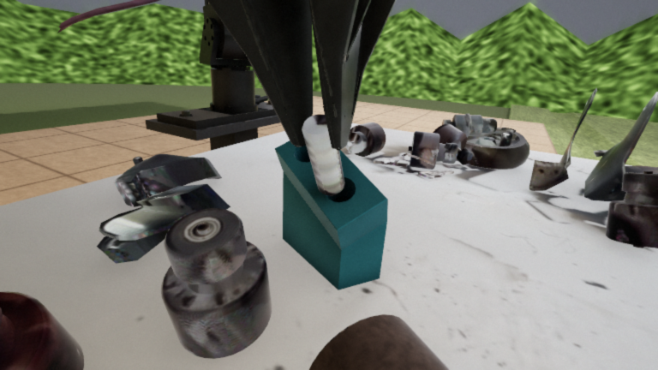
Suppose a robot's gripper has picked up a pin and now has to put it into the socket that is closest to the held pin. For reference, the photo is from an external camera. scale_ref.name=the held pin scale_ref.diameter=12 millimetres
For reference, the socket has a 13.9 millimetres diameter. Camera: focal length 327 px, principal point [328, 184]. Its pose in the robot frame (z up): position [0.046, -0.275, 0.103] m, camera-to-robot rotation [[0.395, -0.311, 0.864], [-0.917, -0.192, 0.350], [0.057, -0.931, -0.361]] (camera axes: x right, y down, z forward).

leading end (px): [331, 186]
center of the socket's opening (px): [339, 189]
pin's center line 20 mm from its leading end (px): [324, 156]
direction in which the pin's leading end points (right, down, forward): [0.14, 0.59, 0.80]
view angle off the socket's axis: 37 deg
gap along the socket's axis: 1.1 mm
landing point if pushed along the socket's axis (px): [331, 187]
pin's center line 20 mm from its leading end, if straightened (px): [325, 156]
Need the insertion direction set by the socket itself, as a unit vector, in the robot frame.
[0.54, 0.05, -0.84]
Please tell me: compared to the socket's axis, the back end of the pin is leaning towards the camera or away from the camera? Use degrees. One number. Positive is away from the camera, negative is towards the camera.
-1
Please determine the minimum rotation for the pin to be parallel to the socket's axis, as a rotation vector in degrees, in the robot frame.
[0, 1, 0]
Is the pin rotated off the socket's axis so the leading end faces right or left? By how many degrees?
1 deg right
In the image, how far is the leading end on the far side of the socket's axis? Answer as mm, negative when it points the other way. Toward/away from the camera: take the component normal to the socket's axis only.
1.7
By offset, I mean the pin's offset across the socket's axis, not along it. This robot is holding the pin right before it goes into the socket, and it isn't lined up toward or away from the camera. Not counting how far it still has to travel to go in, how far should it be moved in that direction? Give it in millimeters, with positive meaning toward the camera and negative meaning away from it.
+1.7 mm
